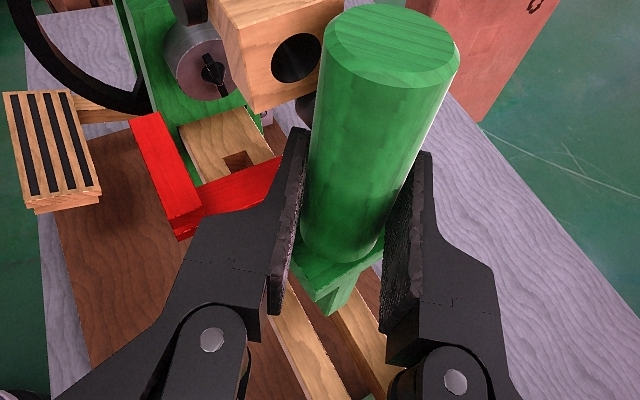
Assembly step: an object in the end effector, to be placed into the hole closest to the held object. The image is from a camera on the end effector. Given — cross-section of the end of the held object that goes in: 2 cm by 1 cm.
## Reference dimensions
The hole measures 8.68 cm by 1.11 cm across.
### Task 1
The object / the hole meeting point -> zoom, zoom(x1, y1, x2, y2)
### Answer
zoom(160, 110, 450, 400)
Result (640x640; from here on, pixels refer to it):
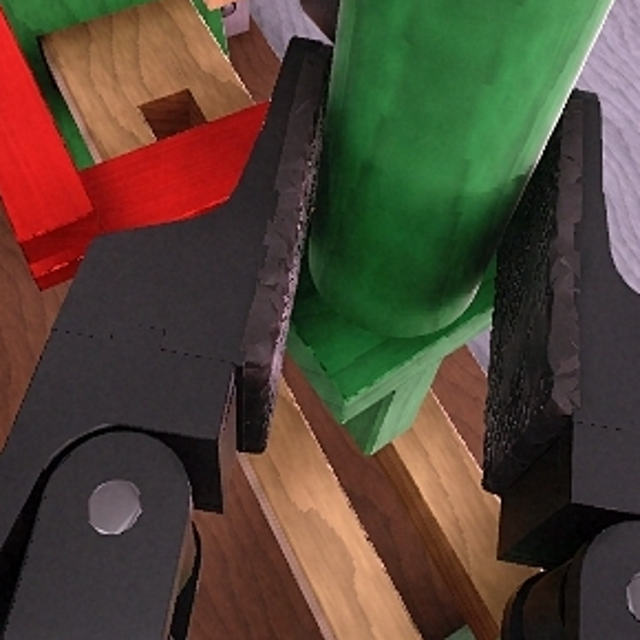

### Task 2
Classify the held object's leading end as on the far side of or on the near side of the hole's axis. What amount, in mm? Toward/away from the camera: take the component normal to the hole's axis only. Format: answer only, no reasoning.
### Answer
1.9 mm to the far side

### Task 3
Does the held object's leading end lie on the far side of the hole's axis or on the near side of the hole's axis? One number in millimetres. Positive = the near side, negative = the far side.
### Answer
-1.9

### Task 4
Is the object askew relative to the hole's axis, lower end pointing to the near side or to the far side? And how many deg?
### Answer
4 degrees to the near side

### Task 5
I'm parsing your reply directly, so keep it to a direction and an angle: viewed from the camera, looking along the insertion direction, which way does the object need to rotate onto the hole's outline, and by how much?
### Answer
clockwise 6°

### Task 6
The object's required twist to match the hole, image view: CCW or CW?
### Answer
CW

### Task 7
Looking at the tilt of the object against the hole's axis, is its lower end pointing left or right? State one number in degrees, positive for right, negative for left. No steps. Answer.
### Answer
0

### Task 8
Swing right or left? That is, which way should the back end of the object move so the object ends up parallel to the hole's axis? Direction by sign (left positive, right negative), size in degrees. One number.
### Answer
0
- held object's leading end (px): [354, 394]
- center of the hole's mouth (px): [334, 406]
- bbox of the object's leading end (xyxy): [298, 335, 413, 459]
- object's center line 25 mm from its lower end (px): [374, 328]
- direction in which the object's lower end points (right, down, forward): [-0.11, 0.58, 0.81]
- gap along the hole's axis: 3.3 mm
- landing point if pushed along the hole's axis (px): [353, 400]
